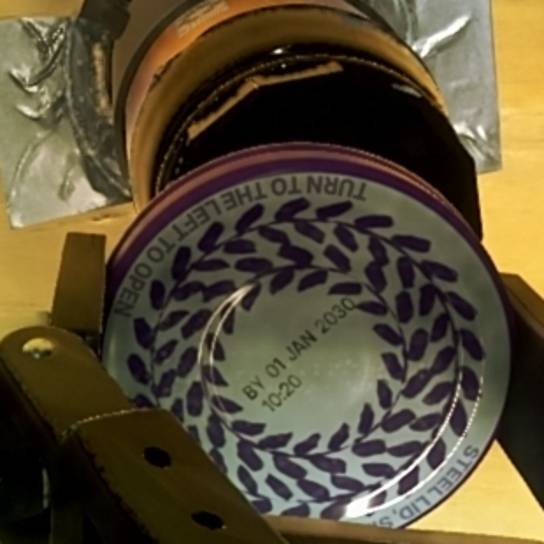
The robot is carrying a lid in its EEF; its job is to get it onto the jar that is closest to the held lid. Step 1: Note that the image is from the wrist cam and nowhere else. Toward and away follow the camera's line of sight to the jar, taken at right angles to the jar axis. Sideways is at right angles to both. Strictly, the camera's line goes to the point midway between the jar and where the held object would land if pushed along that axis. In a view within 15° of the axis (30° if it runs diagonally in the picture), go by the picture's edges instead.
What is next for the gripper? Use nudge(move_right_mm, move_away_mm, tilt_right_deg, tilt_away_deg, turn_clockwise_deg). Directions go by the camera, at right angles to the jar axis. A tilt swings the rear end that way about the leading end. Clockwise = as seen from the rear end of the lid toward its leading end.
nudge(12.2, -4.4, -1, 3, 0)
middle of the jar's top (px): (322, 227)
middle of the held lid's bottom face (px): (294, 339)
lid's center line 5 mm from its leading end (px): (299, 354)
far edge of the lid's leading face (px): (369, 509)
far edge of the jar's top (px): (378, 359)
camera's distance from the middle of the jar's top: 18.2 cm
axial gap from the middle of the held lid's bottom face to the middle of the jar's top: 25 mm
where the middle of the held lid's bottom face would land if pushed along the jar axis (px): (270, 271)
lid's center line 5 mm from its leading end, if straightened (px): (299, 356)
